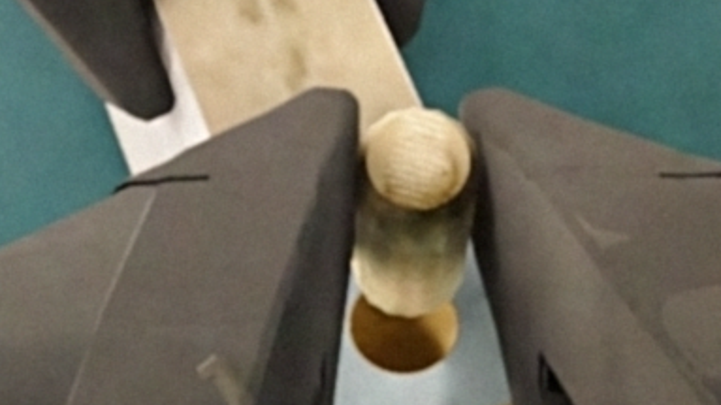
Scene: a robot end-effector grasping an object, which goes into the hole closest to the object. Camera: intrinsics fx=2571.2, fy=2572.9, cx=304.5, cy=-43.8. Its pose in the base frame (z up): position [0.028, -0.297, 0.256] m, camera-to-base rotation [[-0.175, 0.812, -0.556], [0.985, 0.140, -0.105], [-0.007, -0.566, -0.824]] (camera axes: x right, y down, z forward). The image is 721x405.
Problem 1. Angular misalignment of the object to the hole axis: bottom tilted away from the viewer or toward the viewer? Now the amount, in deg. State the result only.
away, 12 degrees
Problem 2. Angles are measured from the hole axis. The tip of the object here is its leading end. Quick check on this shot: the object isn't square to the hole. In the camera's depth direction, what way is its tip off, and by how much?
Away from the camera, 12°
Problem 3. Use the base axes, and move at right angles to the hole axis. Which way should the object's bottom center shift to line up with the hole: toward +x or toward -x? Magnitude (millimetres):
+x, 1.9 mm
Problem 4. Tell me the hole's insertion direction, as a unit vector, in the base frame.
[0.00, 0.00, -1.00]
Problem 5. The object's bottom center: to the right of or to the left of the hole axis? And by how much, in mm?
right, 0.1 mm
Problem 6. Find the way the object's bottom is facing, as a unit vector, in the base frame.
[-0.20, -0.03, -0.98]
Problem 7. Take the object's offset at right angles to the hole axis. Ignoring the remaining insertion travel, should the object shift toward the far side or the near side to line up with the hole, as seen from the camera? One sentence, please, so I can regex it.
It should shift toward the near side.
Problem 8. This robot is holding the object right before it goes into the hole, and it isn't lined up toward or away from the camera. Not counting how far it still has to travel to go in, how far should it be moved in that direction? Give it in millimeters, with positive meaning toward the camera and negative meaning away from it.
+1.9 mm
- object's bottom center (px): [408, 267]
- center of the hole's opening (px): [403, 324]
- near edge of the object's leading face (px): [405, 322]
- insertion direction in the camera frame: [0.01, 0.57, 0.82]
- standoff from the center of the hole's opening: 5.3 mm
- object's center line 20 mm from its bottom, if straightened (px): [416, 124]
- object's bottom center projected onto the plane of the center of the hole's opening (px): [406, 301]
